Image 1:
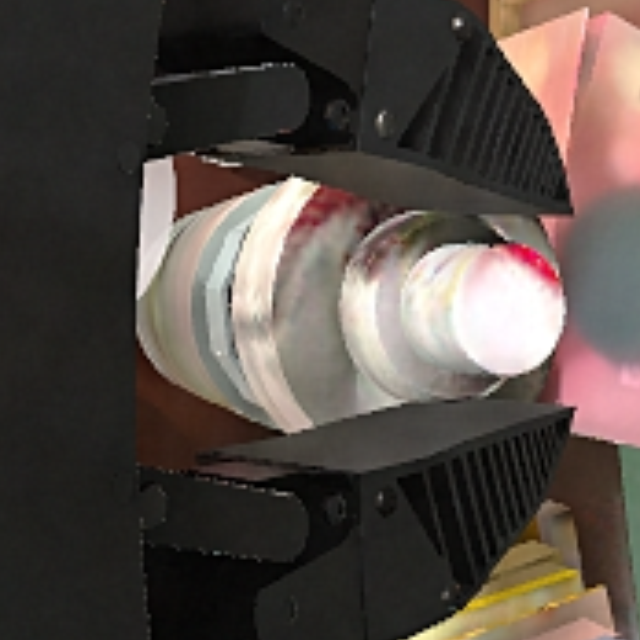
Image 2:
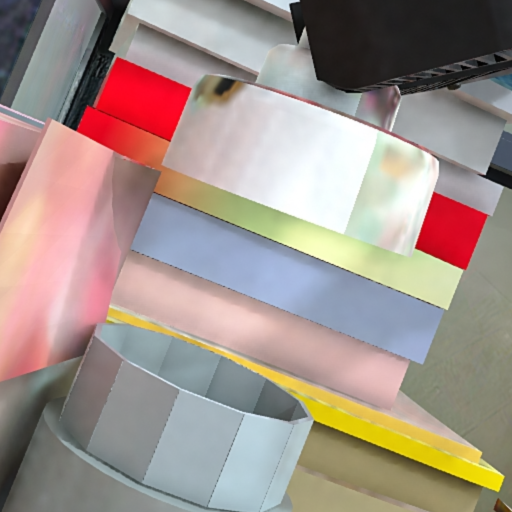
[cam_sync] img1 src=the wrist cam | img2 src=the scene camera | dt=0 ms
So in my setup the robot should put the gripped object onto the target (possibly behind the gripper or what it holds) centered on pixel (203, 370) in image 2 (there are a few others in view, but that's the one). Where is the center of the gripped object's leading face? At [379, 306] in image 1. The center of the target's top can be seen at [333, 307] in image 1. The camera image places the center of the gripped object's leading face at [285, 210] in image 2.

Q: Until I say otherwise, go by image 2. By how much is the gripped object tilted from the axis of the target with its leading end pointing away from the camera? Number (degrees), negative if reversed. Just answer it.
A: 0

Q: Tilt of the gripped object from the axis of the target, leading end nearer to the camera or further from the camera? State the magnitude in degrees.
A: 0°

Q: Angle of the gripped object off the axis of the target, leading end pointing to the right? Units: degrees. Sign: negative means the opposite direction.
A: +2

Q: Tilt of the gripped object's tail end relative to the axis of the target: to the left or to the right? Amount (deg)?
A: 2° left
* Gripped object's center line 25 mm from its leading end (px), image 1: [430, 307]
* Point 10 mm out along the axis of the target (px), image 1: [347, 307]
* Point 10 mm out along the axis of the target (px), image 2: [219, 329]
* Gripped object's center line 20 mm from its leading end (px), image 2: [314, 129]
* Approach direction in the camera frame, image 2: [-0.38, 0.92, -0.04]
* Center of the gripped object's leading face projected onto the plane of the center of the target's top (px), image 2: [217, 376]
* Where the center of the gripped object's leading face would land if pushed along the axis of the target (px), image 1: [319, 304]
